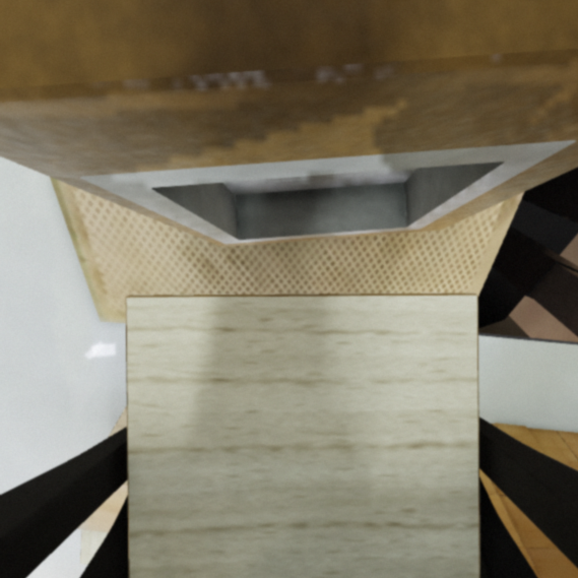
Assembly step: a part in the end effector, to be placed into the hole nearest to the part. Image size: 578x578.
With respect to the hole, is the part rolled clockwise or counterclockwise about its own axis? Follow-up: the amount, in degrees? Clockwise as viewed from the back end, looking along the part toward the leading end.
Clockwise, 1.0°

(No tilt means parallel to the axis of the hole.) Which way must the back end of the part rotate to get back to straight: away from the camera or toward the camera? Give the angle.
Away from the camera, 6.3°

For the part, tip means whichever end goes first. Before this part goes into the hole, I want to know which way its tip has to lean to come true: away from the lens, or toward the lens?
Toward the lens

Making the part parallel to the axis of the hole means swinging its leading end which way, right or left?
Left

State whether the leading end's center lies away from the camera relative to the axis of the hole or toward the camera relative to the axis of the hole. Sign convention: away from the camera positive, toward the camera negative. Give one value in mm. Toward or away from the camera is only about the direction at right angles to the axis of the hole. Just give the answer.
-5.8

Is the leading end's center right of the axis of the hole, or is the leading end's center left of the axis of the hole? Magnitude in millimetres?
Left, 8.9 mm
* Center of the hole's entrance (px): (325, 214)
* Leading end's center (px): (308, 303)
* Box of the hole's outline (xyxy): [149, 161, 506, 240]
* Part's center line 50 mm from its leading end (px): (309, 439)
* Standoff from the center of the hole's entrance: 32.3 mm
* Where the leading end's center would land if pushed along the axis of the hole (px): (300, 212)
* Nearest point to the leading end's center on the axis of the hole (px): (331, 300)
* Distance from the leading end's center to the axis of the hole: 10.6 mm
